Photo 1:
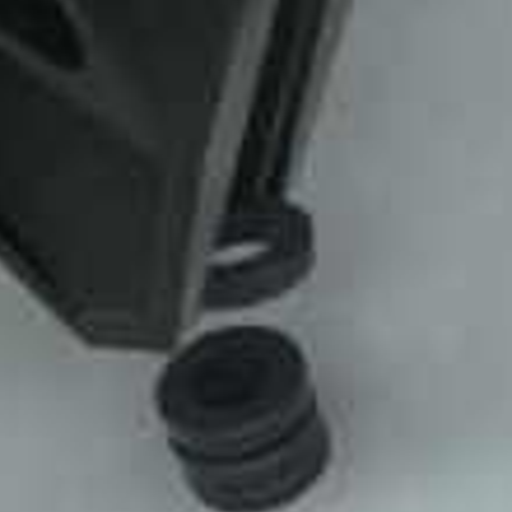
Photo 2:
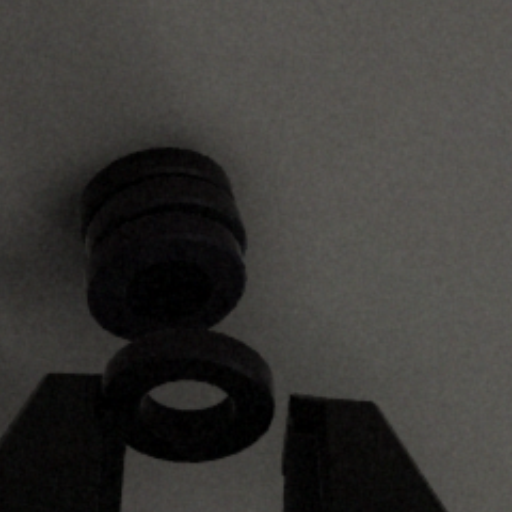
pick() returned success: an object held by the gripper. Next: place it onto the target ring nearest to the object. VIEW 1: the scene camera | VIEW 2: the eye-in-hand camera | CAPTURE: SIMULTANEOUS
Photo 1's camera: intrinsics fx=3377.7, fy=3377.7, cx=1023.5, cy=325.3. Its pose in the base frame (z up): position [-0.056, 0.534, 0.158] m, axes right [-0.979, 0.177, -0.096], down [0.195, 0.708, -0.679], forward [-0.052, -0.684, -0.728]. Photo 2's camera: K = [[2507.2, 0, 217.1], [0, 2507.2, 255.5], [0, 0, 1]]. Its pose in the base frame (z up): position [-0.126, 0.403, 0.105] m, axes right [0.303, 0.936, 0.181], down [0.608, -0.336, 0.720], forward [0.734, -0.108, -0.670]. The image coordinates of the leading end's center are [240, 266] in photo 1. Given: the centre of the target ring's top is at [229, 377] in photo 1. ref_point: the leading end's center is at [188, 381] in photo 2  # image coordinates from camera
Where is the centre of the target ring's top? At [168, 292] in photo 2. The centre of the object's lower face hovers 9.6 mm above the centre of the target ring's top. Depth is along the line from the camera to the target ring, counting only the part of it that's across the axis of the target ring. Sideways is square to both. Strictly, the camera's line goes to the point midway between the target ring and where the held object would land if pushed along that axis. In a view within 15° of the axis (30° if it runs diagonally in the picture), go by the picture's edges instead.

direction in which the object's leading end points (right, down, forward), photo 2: [0.01, -0.74, 0.68]
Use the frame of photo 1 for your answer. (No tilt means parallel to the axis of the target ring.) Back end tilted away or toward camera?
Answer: away
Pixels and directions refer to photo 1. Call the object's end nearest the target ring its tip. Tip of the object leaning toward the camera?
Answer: Yes
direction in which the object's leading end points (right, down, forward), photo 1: [0.08, 0.81, 0.58]
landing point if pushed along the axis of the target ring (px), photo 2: [159, 255]
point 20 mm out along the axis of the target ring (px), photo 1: [136, 146]
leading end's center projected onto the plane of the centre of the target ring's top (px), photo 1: [281, 374]
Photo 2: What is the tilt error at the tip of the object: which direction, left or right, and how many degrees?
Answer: Right, 11°
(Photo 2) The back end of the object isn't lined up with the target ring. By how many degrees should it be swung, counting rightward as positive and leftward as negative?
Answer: +11°
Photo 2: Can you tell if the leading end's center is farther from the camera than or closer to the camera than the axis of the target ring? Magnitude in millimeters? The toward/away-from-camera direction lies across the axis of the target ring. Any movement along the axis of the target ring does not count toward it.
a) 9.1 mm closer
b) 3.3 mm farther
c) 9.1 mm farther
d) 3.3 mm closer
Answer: d
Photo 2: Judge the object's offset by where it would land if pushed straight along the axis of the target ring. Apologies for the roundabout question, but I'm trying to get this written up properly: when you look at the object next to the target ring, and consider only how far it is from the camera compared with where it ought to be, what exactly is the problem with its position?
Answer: It's too close to the camera
